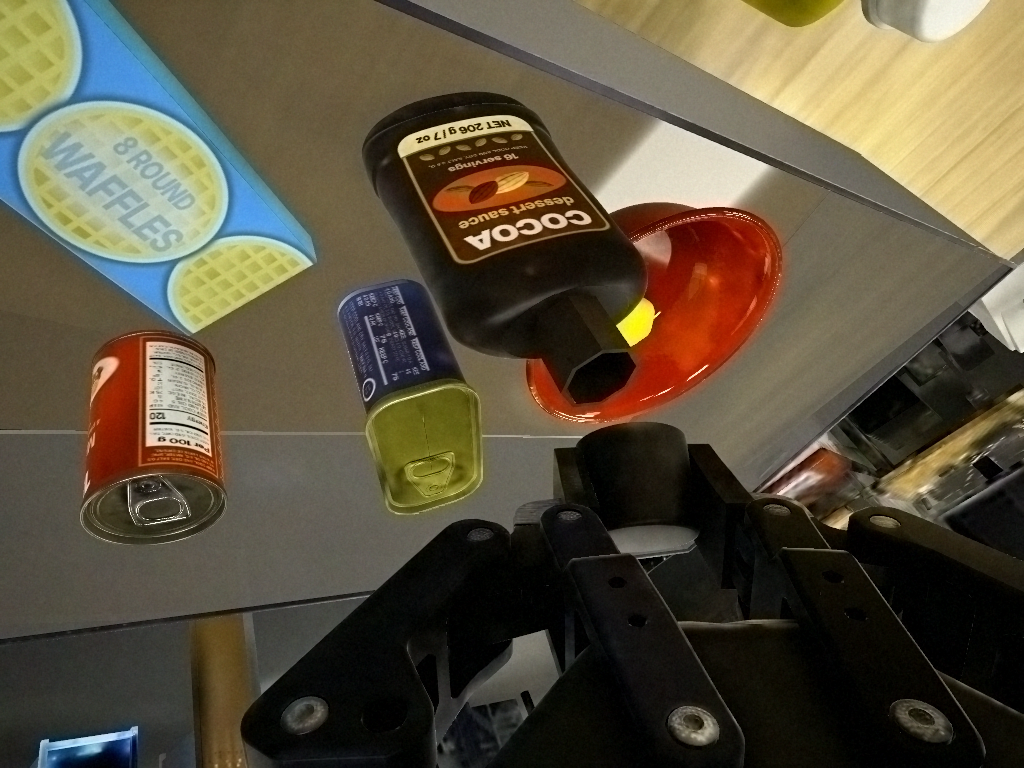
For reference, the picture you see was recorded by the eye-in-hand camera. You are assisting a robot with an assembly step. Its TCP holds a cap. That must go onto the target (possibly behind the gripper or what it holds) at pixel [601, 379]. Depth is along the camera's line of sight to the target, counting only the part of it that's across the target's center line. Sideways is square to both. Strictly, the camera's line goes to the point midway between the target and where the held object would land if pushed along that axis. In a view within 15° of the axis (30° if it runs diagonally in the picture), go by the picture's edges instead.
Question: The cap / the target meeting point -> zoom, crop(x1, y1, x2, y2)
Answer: crop(470, 280, 790, 600)
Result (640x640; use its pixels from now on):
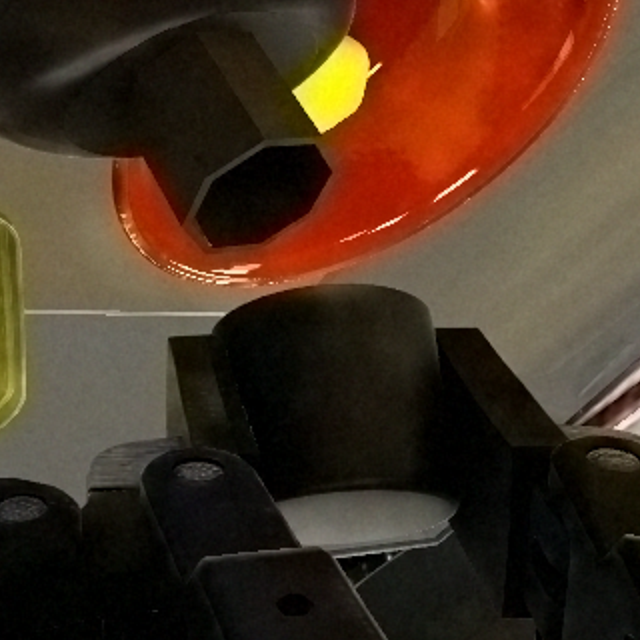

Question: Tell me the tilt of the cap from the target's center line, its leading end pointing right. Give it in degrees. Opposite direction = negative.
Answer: 22

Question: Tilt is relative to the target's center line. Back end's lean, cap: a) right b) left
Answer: b

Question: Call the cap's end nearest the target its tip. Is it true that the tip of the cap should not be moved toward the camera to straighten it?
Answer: Yes

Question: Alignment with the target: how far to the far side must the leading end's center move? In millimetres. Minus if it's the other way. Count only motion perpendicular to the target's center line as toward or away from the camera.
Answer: -4.9

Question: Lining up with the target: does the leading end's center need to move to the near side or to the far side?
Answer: near side

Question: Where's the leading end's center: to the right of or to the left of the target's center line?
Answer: left
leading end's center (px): (319, 328)
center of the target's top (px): (262, 198)
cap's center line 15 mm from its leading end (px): (332, 433)
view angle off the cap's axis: 68°
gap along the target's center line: 19.8 mm
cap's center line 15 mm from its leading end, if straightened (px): (373, 417)
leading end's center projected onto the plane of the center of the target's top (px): (255, 223)
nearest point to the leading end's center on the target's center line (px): (328, 304)
